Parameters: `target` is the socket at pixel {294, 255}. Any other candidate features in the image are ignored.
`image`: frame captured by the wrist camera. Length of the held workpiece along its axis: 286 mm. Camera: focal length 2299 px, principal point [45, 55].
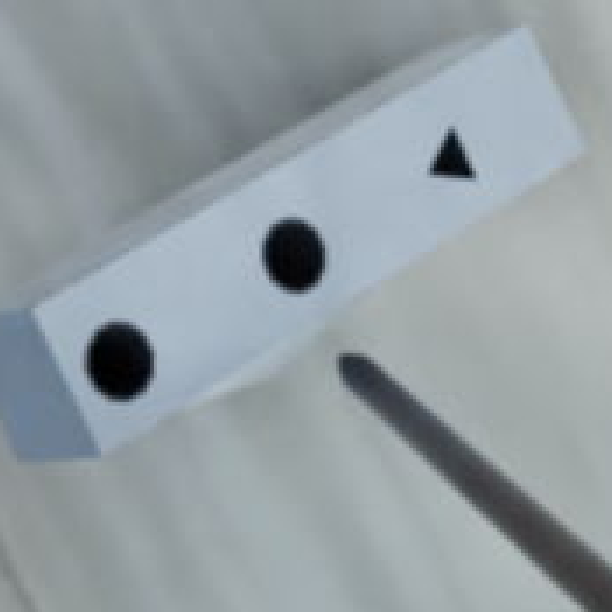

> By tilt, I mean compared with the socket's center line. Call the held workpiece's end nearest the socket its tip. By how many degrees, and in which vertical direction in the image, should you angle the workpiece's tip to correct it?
12.3° down

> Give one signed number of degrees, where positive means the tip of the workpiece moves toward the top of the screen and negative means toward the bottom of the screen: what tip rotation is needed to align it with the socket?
-12.3

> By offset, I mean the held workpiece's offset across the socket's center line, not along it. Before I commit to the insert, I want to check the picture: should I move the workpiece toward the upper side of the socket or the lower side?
Move it toward the upper side in the picture.

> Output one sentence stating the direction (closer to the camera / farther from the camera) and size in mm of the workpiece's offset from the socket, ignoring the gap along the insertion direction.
The workpiece is 4.7 mm farther from the camera.

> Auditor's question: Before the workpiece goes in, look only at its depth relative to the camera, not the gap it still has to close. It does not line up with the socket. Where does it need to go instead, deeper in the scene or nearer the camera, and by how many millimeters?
Nearer the camera, 4.7 mm

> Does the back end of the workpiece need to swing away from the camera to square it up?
Yes
